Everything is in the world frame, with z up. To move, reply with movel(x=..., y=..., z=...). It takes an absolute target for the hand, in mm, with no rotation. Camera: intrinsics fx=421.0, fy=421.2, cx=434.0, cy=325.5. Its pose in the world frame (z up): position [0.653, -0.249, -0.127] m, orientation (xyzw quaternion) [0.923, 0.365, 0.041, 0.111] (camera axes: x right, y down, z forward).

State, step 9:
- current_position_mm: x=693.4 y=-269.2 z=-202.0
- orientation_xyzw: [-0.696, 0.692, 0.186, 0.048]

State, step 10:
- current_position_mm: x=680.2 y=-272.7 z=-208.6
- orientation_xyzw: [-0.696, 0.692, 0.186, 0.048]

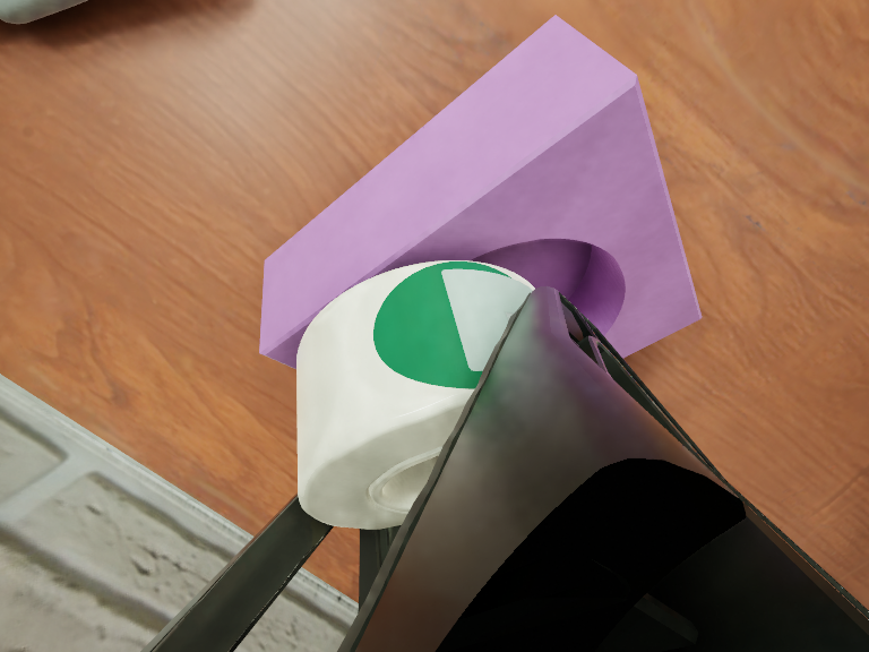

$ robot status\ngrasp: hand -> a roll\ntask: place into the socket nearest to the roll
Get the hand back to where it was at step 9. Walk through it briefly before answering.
Now at x=680.2 y=-272.7 z=-208.6
Move by x=13.2 y=3.5 z=6.6
x: 680.2 + 13.2 = 693.4
y: -272.7 + 3.5 = -269.2
z: -208.6 + 6.6 = -202.0
Answer: movel(x=693.4, y=-269.2, z=-202.0)
